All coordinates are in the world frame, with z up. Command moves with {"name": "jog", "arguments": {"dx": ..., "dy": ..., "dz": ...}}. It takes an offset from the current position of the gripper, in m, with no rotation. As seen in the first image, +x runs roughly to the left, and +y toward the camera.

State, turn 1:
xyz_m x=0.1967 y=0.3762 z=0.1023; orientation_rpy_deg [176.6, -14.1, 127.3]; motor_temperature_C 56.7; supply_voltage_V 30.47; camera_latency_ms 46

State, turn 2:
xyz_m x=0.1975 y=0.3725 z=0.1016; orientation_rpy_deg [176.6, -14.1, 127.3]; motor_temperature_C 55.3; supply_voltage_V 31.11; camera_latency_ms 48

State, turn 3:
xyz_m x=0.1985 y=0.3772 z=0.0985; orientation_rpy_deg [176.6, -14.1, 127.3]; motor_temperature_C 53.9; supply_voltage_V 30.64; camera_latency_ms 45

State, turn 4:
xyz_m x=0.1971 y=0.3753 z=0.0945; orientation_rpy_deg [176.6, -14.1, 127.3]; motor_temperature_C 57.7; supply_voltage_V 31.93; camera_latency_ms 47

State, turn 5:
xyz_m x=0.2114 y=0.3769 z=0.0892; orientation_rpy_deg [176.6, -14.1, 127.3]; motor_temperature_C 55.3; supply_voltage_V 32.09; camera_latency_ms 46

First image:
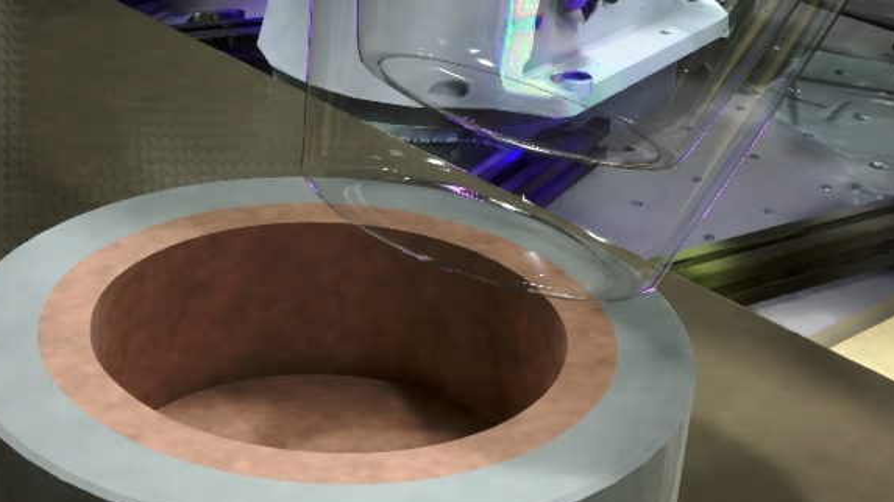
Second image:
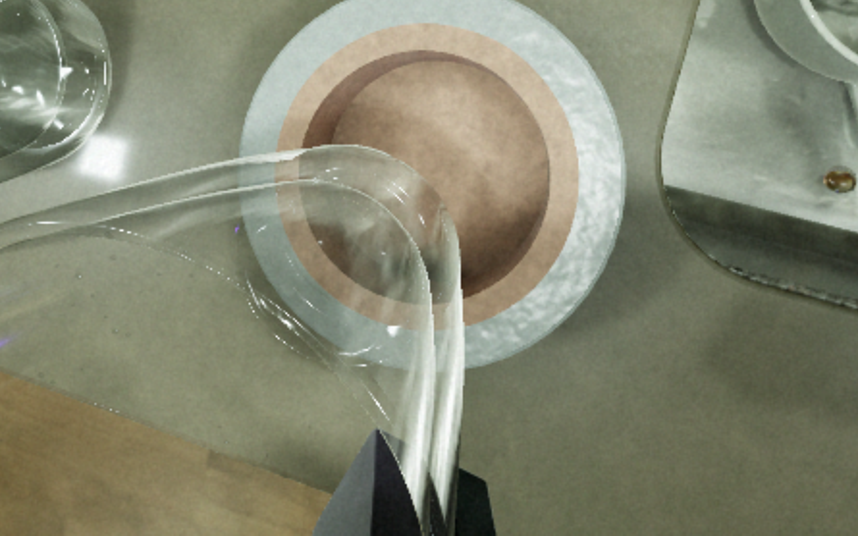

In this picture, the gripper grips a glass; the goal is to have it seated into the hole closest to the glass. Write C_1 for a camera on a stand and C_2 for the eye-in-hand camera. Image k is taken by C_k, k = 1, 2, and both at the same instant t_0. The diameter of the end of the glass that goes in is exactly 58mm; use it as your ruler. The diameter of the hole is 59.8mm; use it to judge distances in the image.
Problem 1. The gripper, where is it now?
x=0.2114 y=0.3769 z=0.0892
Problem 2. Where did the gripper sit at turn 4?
x=0.1971 y=0.3753 z=0.0945
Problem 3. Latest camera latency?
46 ms
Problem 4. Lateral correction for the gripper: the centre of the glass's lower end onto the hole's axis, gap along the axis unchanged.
{"name": "jog", "arguments": {"dx": 0.0164, "dy": 0.0078, "dz": 0.0000}}
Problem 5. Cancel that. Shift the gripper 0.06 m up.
{"name": "jog", "arguments": {"dx": 0.0000, "dy": 0.0000, "dz": 0.0600}}
